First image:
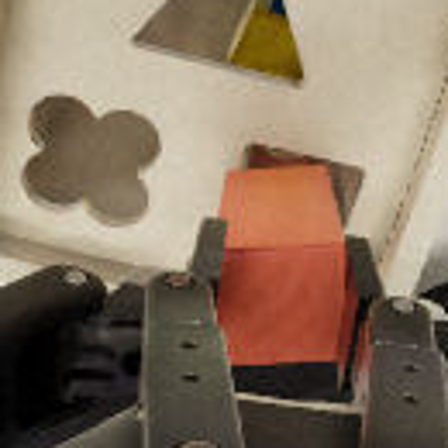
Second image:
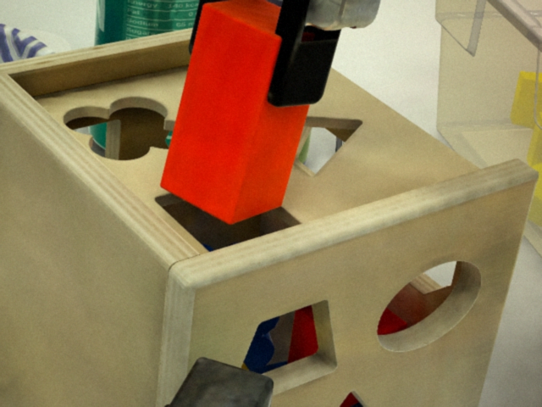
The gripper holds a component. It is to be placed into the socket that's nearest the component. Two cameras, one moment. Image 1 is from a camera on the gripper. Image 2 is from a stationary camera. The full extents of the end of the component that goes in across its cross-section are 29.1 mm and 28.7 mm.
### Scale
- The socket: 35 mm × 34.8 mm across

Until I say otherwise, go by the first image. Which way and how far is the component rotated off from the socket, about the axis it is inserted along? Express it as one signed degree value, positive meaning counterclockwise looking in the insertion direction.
+18°

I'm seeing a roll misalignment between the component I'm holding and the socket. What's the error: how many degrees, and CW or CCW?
18° CCW

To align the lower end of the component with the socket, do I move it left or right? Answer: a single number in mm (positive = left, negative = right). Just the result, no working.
-3.5

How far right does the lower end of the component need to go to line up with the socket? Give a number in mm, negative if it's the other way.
3.5

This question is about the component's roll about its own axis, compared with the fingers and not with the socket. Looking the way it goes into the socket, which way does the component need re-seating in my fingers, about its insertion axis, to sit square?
Clockwise

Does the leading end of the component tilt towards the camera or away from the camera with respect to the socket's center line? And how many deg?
Away, 11°

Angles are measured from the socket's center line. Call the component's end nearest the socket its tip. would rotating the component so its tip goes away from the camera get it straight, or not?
no

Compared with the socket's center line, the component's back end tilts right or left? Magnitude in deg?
Right, 1°

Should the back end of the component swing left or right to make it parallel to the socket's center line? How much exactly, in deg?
Left, 1°
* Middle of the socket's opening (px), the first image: (291, 207)
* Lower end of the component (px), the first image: (279, 215)
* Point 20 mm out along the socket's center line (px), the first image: (292, 245)
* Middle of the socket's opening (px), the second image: (228, 212)
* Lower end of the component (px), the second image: (220, 197)
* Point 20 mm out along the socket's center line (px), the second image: (234, 157)
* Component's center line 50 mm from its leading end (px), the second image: (260, 48)
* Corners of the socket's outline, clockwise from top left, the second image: (152, 198), (242, 174), (305, 226), (212, 254)
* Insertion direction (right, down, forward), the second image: [-0.11, 0.84, 0.53]
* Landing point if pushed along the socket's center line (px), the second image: (219, 208)
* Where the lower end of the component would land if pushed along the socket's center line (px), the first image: (279, 208)

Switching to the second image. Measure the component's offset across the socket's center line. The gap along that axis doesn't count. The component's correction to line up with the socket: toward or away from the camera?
Toward

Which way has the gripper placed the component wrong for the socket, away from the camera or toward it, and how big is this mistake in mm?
Away from the camera, 2.0 mm.

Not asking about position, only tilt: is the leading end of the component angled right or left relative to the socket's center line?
Left

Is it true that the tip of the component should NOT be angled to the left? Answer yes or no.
yes
